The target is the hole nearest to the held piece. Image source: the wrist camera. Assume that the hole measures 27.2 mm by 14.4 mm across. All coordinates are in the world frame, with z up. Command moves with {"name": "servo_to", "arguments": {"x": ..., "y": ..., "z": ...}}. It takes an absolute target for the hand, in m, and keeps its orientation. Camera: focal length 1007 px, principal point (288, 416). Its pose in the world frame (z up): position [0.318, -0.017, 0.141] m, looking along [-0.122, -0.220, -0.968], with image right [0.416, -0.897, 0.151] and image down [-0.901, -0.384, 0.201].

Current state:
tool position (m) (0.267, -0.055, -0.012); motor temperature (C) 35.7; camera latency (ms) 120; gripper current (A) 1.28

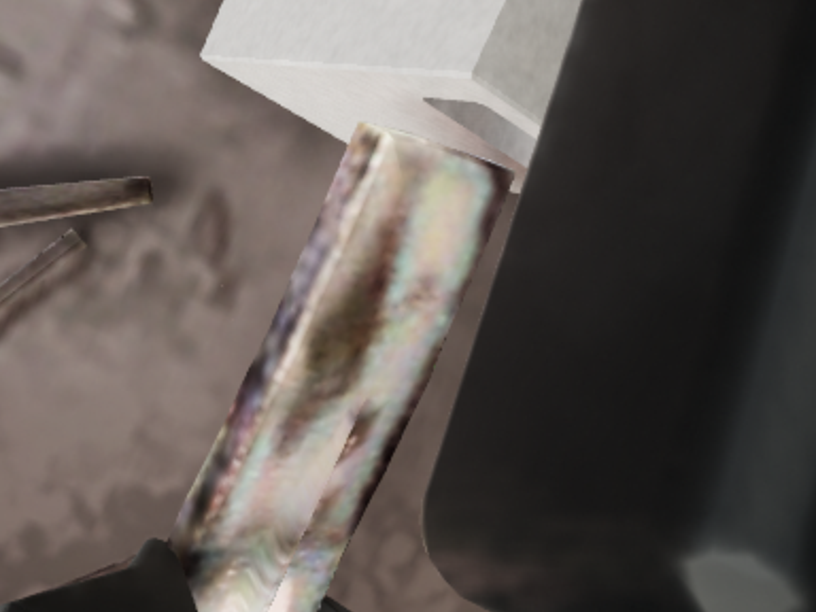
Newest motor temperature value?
35.7 C
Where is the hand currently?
(0.267, -0.055, -0.012)
